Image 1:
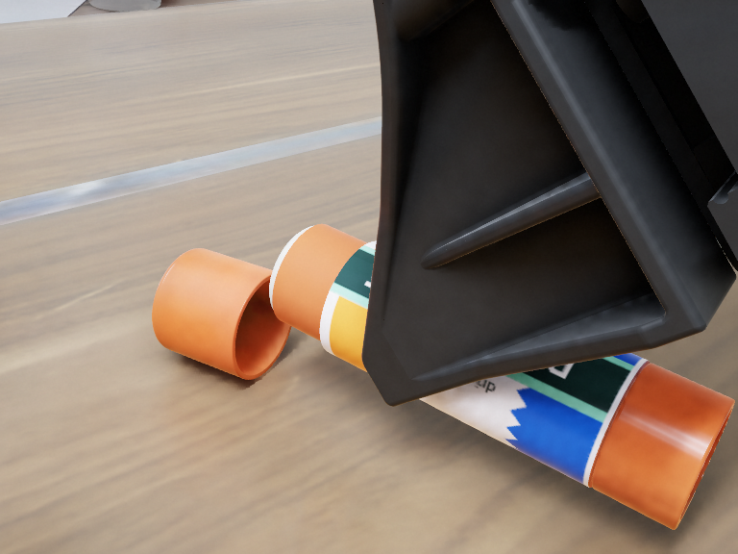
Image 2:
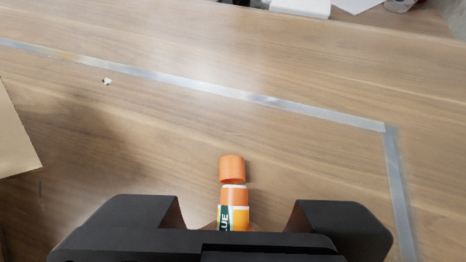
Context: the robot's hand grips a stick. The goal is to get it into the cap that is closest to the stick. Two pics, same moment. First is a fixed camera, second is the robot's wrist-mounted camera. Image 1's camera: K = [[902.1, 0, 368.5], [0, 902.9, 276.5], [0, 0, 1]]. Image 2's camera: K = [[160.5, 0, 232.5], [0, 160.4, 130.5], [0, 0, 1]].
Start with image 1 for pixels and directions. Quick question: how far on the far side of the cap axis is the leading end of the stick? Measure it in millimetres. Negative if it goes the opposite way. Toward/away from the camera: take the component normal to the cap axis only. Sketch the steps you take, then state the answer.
Image 1: leading end at (297, 269), cap at (265, 326)
Image 2: leading end at (234, 185), cap at (232, 181)
Let g be the gap along the axis, d the offset away from image 1's camera, and s the offset downward in image 1
s ≈ -15.3 mm
In image 1 it looks 2.4 mm out along the axis: 0.88 g + 0.48 d + 0.02 s = 2.4
In image 2 it looks 1.7 mm across the axis (right is positive): 0.83 d - 0.56 s = 1.7
Solving: g = 7.6 mm, d = -8.3 mm
Answer: -8.3
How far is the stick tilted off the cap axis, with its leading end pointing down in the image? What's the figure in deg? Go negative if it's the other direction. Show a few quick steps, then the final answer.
Leading end at (297, 269)
50 mm back along its center line: (485, 359)
If it were straight, that would be at (496, 333)
The difference has a component of 28.7 px down in the image
At about 4.74 px/mm, that's 28.7 / 4.74 = 6.1 mm
Its rear end leans asin(6.1 / 50) = 7° that way, so its leading end points up in the image
Answer: -7
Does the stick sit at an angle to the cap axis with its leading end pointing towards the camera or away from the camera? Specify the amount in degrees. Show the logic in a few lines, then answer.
If it were straight, the stick would be seen about 62° from end-on
It's seen about 61° from end-on
Its rear end leans 62 - 61 = 1° towards the camera, so its leading end points away from the camera
Answer: 1 degree away
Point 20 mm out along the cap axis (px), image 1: (335, 351)
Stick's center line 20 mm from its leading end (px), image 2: (233, 209)
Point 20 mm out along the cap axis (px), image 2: (233, 201)
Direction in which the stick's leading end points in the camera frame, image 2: [0.05, -0.92, 0.40]
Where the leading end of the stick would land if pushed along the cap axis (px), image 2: (234, 177)
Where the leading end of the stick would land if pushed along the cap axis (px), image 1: (270, 260)
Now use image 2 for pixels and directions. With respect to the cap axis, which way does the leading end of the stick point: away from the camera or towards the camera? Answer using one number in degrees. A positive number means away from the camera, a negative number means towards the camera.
-5
